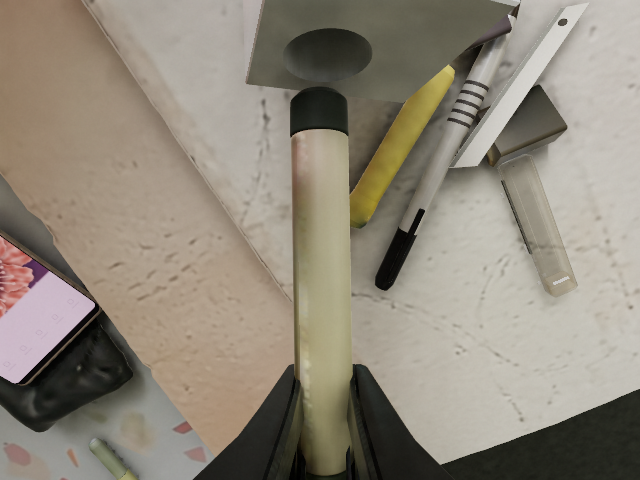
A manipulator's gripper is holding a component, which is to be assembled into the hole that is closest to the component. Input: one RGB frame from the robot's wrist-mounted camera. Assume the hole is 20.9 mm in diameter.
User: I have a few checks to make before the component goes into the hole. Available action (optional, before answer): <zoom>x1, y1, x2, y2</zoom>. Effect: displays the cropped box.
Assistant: <zoom>140, 0, 520, 380</zoom>
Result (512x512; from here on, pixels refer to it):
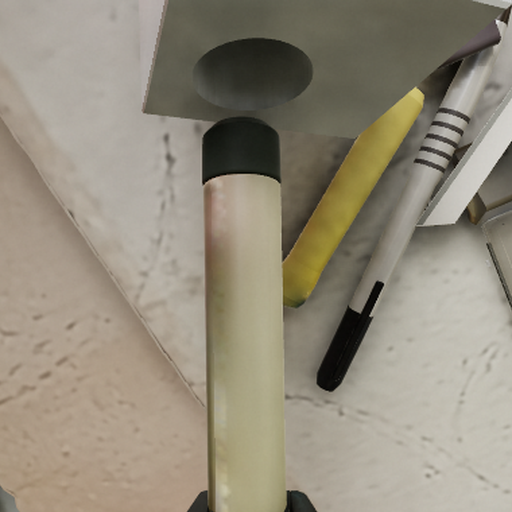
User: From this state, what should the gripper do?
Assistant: Tilt the component's rear end 3° to the near side, pivoting on its leading end. Move the component 2 mm right and 9 mm to the near side. Then guide it straight in.
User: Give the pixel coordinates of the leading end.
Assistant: (240, 128)
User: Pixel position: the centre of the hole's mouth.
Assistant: (252, 78)
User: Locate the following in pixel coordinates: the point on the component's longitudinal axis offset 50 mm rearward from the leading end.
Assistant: (245, 389)
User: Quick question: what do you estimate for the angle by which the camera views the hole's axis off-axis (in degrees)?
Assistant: 58°
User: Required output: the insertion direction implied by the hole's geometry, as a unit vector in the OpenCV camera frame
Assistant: [-0.04, -1.00, 0.08]
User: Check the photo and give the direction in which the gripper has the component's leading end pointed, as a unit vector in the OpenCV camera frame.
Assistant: [-0.02, -1.00, 0.02]
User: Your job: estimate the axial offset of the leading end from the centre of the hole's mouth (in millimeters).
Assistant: 4 mm
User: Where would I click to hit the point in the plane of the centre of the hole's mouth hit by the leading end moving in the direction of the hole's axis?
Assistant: (239, 108)
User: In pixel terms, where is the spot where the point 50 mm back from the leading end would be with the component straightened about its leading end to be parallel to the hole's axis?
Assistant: (251, 390)
